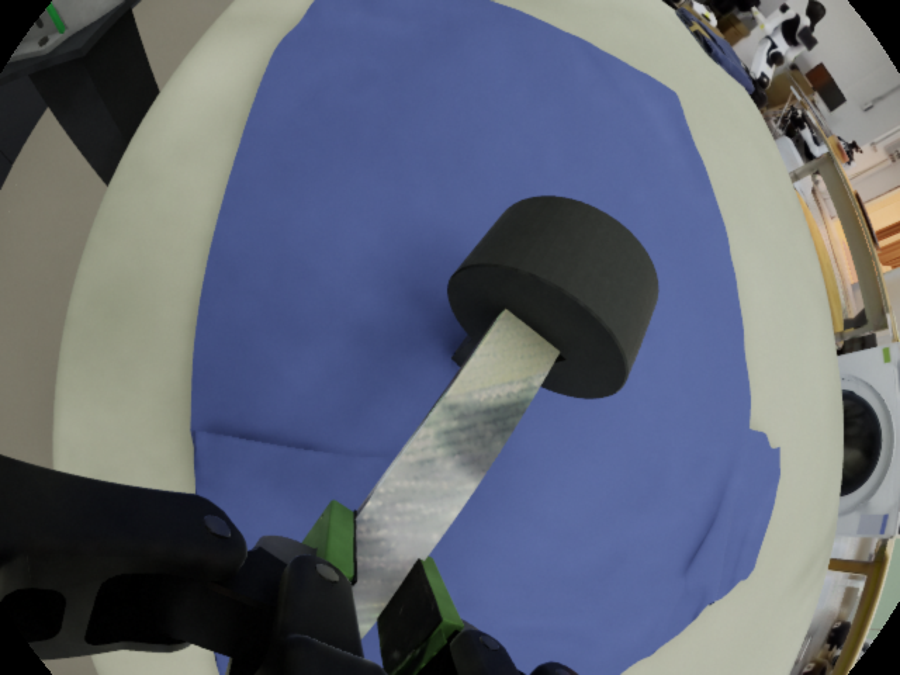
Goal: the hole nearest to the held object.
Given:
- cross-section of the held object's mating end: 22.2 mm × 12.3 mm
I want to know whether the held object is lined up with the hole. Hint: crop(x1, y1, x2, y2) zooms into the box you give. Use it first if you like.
crop(350, 240, 710, 600)
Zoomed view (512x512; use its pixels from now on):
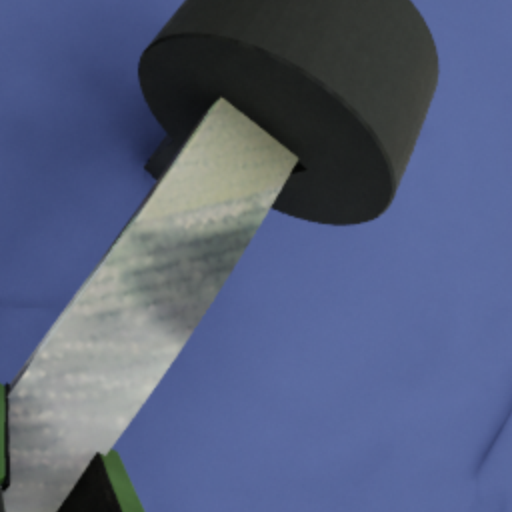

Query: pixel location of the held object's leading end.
(250, 135)

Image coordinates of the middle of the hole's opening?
(257, 144)

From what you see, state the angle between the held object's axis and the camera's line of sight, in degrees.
64°

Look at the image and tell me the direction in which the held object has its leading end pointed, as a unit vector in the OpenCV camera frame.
[0.56, -0.76, 0.32]

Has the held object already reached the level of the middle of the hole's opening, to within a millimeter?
yes

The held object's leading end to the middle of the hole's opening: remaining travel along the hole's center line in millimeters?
0.5 mm

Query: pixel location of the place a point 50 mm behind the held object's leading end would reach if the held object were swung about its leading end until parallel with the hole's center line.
(126, 324)

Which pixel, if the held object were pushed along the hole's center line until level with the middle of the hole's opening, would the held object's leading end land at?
(251, 133)

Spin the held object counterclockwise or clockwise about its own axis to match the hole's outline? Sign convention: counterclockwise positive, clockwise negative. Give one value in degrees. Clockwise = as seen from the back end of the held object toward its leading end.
-6

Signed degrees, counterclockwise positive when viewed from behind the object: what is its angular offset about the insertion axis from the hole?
+6

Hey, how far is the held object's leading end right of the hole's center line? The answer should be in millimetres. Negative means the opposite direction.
-2.5

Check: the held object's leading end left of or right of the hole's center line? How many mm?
left, 2.5 mm

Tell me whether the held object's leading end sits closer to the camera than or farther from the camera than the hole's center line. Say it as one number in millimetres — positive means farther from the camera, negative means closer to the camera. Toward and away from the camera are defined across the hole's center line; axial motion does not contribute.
-2.9

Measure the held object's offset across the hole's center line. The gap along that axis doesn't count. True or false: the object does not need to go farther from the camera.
False

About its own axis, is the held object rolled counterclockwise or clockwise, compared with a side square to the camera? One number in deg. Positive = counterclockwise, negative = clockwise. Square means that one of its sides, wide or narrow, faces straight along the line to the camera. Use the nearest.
-12

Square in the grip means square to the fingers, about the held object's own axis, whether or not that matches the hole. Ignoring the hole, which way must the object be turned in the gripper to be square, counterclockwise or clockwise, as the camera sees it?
It must be turned clockwise in the gripper.

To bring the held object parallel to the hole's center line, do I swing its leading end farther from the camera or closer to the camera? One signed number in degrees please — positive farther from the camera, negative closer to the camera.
1

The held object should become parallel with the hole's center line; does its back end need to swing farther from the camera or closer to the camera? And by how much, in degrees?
closer, 1°

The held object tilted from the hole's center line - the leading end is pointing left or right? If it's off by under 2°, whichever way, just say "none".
none
